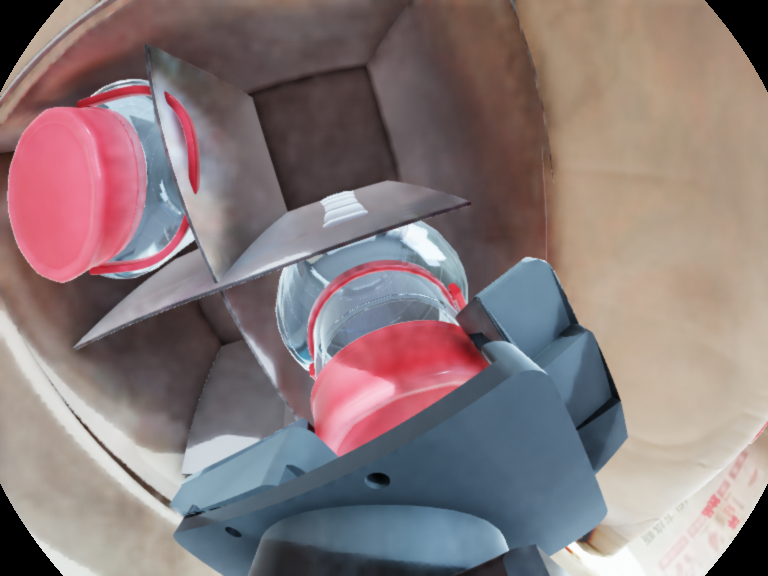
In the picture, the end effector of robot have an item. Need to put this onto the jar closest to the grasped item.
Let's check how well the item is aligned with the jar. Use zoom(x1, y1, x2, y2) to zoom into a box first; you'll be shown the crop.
zoom(250, 180, 570, 500)
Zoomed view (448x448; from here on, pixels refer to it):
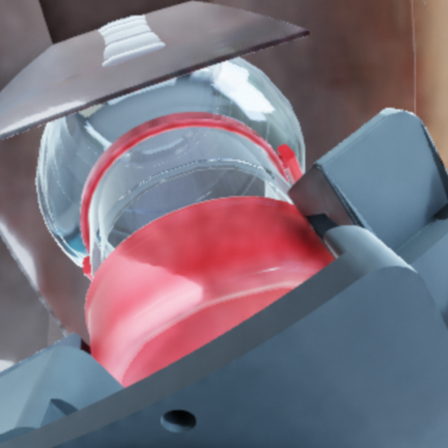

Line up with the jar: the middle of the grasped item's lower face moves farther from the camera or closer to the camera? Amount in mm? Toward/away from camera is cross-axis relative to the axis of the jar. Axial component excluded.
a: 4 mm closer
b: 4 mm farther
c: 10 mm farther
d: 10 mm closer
d

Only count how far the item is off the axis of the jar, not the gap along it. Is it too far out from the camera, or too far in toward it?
Too far out from the camera, 10 mm.

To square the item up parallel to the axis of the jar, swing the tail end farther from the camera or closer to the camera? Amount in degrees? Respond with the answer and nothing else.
Closer, 4°

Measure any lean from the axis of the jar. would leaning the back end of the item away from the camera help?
no

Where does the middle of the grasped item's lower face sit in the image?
(216, 303)

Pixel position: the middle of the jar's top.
(205, 262)

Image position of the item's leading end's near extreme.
(180, 207)

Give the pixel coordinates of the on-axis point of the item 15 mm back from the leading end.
(226, 330)

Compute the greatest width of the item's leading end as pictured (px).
258 px

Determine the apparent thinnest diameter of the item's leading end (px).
166 px

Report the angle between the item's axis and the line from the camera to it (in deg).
51°

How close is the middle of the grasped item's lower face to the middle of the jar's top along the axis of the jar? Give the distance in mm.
15 mm

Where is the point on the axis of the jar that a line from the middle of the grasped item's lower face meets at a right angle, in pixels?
(214, 286)

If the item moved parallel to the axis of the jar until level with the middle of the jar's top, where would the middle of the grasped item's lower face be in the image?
(208, 280)
